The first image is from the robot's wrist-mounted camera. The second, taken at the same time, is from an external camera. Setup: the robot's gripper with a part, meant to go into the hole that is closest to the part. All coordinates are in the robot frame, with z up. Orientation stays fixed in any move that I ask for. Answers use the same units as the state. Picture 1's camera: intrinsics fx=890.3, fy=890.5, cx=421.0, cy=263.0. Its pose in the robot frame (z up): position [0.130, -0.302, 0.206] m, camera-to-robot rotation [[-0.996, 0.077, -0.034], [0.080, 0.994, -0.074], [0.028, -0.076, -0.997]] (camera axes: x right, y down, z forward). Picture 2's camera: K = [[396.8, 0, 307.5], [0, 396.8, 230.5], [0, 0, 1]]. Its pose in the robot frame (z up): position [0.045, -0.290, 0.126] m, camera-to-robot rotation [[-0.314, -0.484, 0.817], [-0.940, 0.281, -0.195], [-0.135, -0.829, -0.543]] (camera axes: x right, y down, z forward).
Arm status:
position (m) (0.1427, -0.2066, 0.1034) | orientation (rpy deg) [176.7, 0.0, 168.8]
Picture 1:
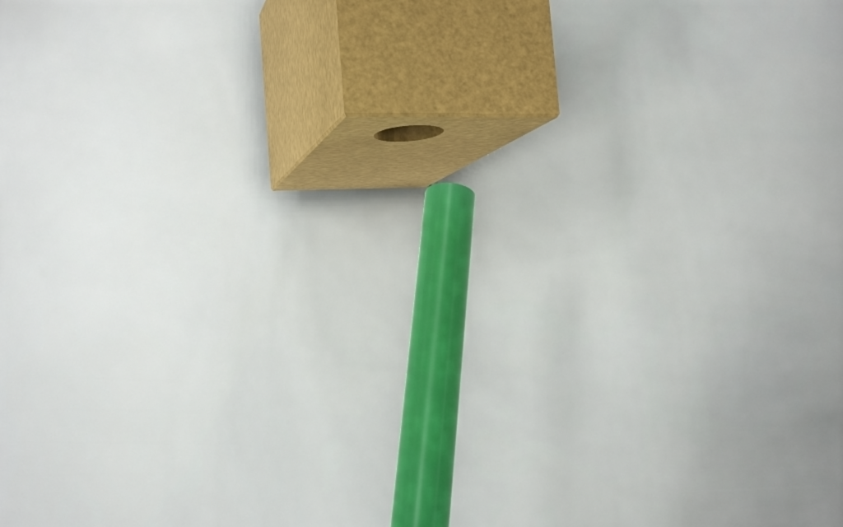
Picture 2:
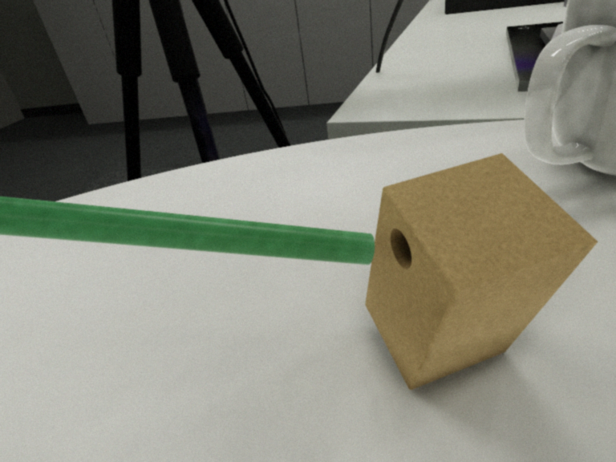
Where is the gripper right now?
(0.1427, -0.2066, 0.1034)

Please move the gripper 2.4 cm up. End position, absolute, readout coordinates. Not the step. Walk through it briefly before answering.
Now at (0.1427, -0.2066, 0.1034)
Move by (0.0000, 0.0000, 0.0240)
x: 0.1427 + 0.0000 = 0.1427
y: -0.2066 + 0.0000 = -0.2066
z: 0.1034 + 0.0240 = 0.1274
=> (0.1427, -0.2066, 0.1274)
